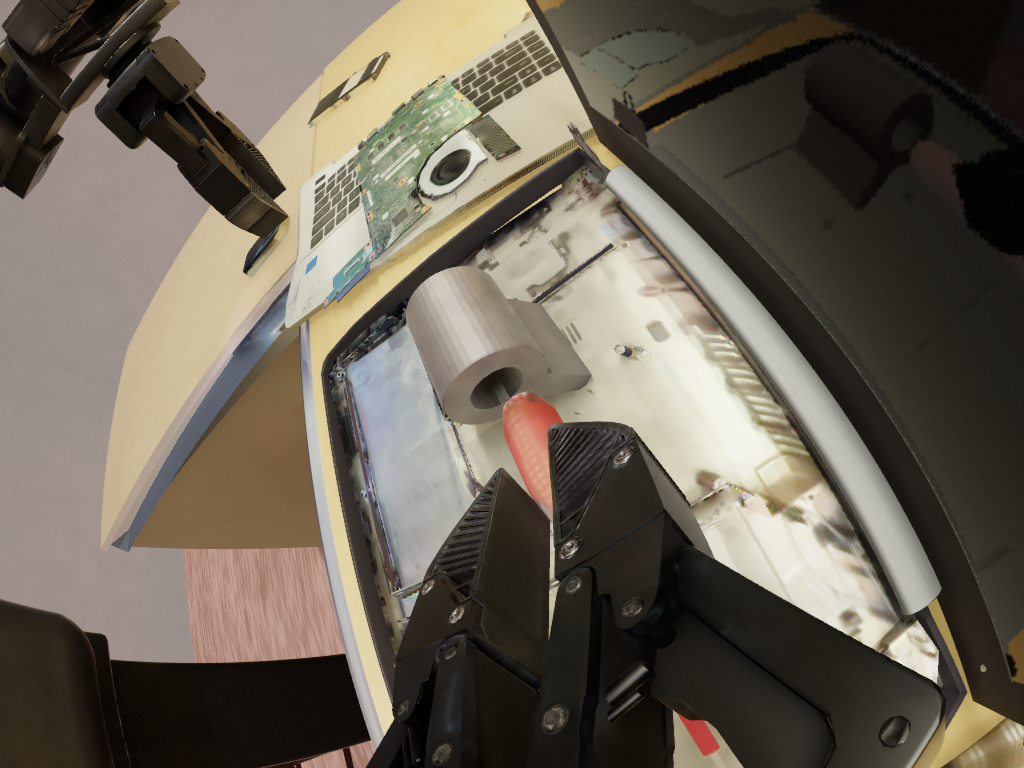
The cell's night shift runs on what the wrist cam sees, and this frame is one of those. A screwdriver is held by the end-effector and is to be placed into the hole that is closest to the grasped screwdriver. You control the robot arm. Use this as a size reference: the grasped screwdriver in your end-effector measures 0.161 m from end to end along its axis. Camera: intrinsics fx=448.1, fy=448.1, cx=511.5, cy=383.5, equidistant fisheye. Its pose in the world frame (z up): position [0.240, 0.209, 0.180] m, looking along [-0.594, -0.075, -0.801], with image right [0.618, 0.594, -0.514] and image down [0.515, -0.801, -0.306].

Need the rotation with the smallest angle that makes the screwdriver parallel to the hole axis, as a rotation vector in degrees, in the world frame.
[1, 4, 0]
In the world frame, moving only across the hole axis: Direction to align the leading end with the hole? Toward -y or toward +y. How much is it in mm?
-y, 4.5 mm
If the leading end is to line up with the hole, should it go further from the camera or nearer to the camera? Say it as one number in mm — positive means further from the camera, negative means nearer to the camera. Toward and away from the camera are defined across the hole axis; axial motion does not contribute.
1.2
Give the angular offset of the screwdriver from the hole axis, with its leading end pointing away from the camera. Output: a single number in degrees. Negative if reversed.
3
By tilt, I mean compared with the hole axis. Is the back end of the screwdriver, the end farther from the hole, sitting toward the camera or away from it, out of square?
Toward the camera
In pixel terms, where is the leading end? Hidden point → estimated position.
[517, 402]
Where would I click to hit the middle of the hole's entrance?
[497, 389]
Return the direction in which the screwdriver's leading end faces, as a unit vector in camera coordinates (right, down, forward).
[-0.38, -0.71, 0.59]
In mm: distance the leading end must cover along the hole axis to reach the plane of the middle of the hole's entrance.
11.0 mm
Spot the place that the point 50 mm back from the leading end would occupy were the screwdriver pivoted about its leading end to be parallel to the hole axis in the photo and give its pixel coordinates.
[579, 511]
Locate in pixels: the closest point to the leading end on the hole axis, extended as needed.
[508, 409]
